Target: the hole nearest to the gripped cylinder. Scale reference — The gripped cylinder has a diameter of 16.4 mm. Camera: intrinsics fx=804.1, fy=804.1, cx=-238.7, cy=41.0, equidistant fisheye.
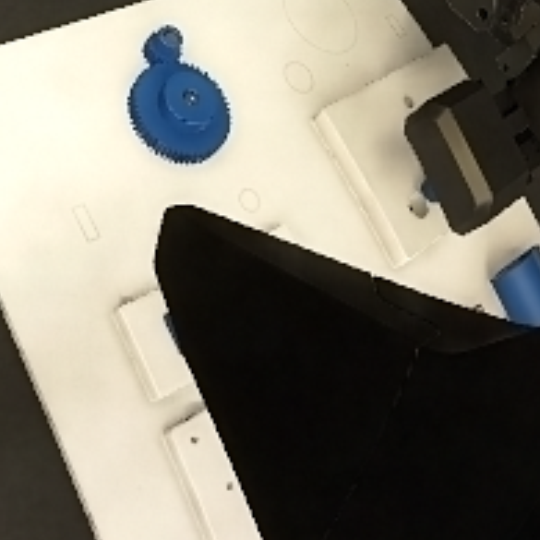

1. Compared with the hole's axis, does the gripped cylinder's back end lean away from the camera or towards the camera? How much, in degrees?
Unclear from this view: somewhere between 24° towards and 9° away. A closer look or another angle would help.
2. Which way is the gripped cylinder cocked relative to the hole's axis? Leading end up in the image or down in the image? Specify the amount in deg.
Can't tell exactly from this view: probably between 8° up and 25° down. I'd look again from closer, or from another side.
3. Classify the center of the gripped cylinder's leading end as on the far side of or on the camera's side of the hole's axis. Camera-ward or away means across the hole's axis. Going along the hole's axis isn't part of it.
Far side
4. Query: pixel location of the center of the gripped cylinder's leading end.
[431, 192]
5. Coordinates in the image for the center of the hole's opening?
[418, 205]
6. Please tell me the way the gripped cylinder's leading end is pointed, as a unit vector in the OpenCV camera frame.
[0.10, 0.65, 0.76]
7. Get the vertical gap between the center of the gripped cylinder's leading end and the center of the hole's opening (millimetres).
4.7 mm
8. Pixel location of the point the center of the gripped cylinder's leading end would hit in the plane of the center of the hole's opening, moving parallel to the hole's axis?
[426, 195]
